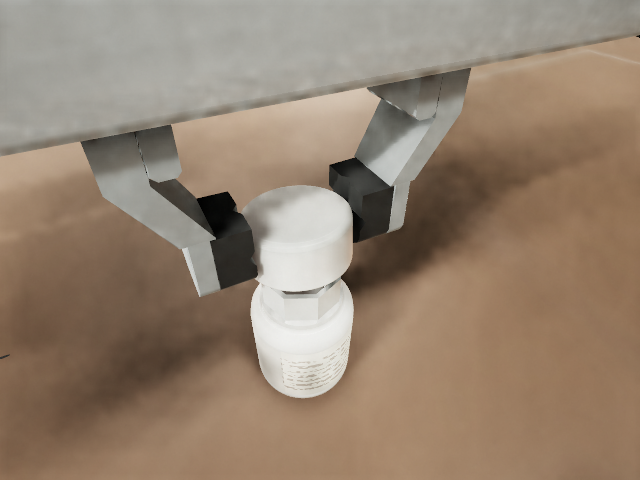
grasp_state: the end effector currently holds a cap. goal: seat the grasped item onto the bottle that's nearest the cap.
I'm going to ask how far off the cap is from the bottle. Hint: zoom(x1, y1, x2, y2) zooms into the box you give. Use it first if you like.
zoom(230, 160, 390, 320)
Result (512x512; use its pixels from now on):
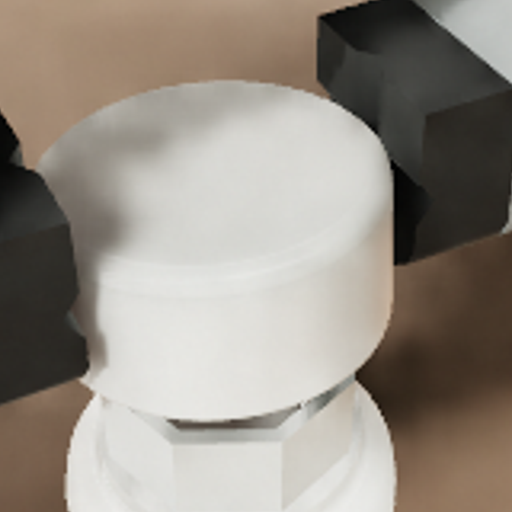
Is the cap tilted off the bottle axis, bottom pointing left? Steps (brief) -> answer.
Bottom at (221, 303)
10 mm back along its center line: (212, 210)
If it were straight, that would be at (219, 221)
The difference has a component of 6.4 px left
At about 12.2 px/mm, that's 6.4 / 12.2 = 0.5 mm
Its rear end leans asin(0.5 / 10) = 3° that way, so its bottom points right
Final answer: no
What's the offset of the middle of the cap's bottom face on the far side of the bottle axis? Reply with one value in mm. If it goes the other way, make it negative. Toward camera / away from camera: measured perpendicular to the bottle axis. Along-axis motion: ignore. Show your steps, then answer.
Bottom at (221, 303), bottle at (227, 341)
Gap along the axis ≈ 5.6 mm
Pushed straight on, it lands at (223, 345)
Its miss has a component of 3.8 px toward the camera
Scale that way ≈ 8.4 px/mm
Offset = 3.8 / 8.4 = 0.5 mm
Final answer: -0.5
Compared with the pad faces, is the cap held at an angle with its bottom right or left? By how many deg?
right, 1 deg
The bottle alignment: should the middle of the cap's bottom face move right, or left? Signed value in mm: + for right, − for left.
0.4
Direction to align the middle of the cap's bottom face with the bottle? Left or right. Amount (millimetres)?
right, 0.4 mm
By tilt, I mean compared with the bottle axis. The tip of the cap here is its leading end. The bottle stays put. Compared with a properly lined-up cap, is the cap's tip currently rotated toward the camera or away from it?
The tip is rotated 8° toward the camera.
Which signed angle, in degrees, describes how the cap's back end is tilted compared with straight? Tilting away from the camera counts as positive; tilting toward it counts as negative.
+8°
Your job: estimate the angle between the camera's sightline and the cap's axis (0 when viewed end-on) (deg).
51 deg
